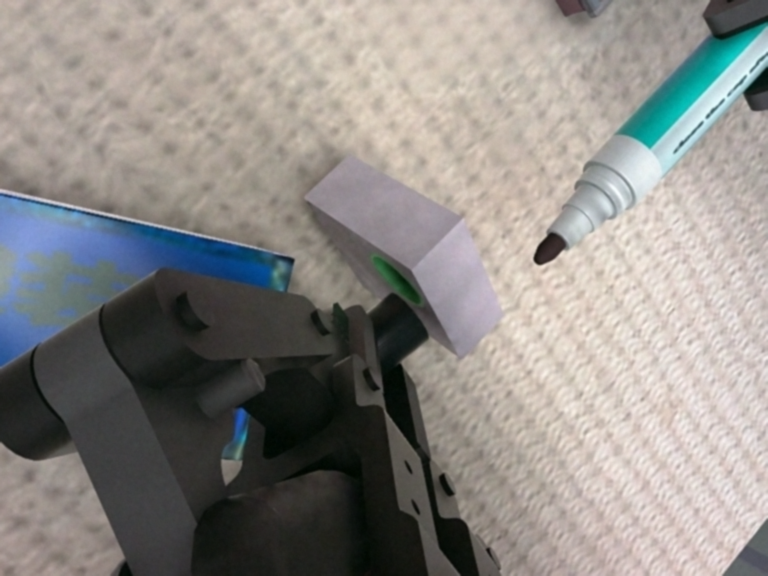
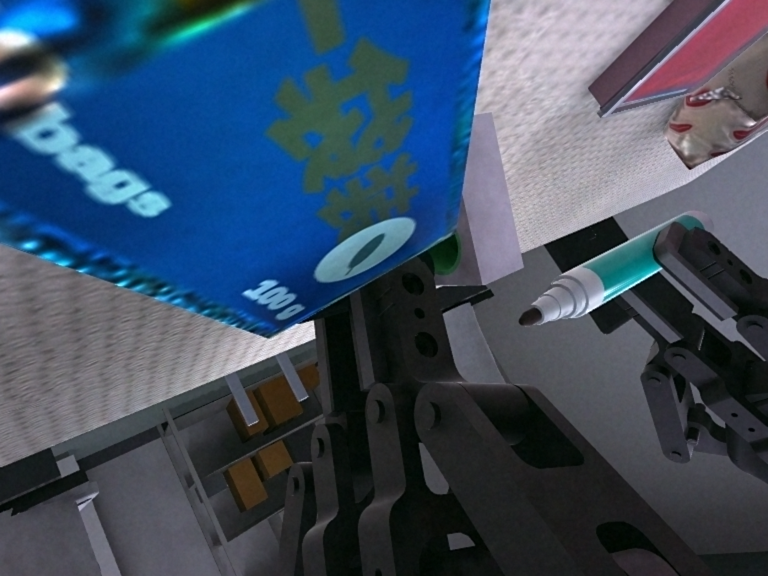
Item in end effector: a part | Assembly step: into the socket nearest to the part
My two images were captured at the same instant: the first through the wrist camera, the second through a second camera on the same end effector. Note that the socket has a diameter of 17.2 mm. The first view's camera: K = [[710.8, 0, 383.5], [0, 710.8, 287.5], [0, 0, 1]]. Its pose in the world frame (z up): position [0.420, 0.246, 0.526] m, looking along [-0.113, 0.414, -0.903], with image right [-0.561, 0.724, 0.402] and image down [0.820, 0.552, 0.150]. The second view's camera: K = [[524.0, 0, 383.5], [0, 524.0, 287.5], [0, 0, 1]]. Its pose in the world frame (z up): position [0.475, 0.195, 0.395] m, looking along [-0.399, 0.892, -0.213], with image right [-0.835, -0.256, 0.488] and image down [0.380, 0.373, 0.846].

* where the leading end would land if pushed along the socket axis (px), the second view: [425, 263]
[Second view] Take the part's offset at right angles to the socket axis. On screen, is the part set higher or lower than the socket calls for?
lower
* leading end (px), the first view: [410, 315]
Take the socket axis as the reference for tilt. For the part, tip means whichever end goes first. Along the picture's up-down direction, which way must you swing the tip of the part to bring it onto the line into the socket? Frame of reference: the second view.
Upward
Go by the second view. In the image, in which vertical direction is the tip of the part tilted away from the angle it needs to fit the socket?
Down
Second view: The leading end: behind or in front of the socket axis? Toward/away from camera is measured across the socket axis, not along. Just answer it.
behind
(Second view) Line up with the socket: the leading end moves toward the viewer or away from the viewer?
toward
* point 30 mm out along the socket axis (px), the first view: [315, 361]
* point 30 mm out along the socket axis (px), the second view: [355, 271]
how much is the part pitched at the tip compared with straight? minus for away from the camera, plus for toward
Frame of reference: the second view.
-5°
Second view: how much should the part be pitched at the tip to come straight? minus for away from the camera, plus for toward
+5°
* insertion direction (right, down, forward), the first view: [0.69, -0.69, 0.19]
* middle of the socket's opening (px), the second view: [436, 243]
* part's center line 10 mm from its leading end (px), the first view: [381, 339]
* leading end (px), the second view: [416, 267]
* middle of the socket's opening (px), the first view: [396, 280]
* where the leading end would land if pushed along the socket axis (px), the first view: [420, 305]
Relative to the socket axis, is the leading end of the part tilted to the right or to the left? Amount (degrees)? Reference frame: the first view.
7 deg right
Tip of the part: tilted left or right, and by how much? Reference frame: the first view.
Right by 7°
